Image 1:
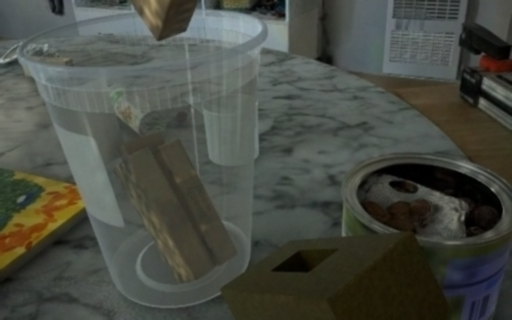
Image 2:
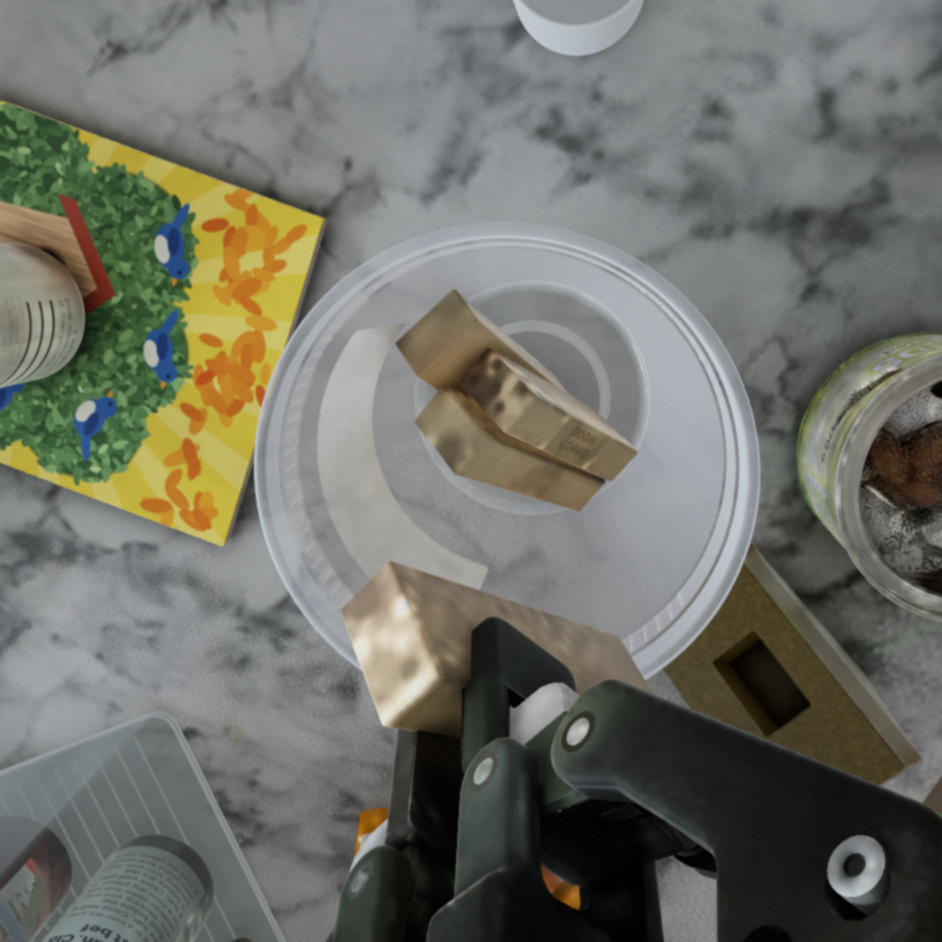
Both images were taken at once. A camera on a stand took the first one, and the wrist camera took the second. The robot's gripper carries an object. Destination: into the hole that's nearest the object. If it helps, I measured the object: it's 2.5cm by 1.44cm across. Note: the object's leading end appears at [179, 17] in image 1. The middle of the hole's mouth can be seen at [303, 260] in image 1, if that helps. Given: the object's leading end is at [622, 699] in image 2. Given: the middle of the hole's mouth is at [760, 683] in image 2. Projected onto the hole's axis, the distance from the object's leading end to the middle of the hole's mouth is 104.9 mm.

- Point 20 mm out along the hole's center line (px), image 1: [280, 215]
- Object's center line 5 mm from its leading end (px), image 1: [172, 7]
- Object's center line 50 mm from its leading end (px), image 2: [476, 663]
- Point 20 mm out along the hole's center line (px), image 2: [740, 683]
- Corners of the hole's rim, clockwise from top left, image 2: [711, 662], [753, 629], [811, 705], [766, 737]
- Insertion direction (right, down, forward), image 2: [0.53, 0.17, 0.83]
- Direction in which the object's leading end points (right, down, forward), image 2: [0.65, 0.30, 0.70]
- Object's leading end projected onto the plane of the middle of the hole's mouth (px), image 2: [759, 691]
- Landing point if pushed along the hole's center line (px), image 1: [303, 262]
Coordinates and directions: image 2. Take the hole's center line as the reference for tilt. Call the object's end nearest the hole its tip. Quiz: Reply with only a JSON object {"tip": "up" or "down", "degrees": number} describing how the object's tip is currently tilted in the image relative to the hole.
{"tip": "down", "degrees": 9.0}
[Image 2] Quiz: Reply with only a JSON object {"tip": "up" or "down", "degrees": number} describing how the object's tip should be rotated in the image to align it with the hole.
{"tip": "up", "degrees": 9.0}
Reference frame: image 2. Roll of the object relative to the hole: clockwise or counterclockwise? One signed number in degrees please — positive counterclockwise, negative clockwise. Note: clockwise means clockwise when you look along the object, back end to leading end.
0.2
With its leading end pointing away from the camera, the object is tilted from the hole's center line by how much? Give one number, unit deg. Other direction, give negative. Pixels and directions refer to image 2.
-8.4
